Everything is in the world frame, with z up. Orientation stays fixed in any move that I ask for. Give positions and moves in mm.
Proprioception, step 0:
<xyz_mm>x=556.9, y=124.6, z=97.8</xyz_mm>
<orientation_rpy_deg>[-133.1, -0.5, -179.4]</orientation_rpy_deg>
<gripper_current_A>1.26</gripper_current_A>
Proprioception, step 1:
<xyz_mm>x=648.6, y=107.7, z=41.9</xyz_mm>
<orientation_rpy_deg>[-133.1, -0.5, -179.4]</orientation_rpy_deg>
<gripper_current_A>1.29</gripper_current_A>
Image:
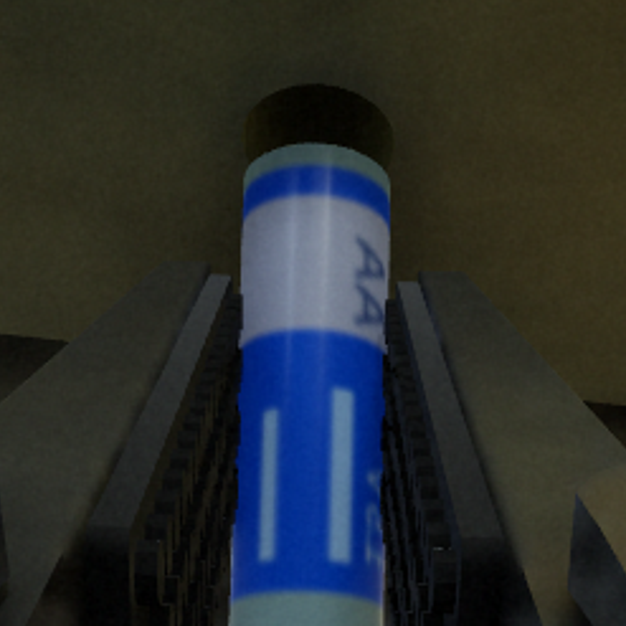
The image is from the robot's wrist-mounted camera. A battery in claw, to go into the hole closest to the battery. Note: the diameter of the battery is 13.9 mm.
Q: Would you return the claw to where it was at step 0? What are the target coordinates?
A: x=556.9, y=124.6, z=97.8
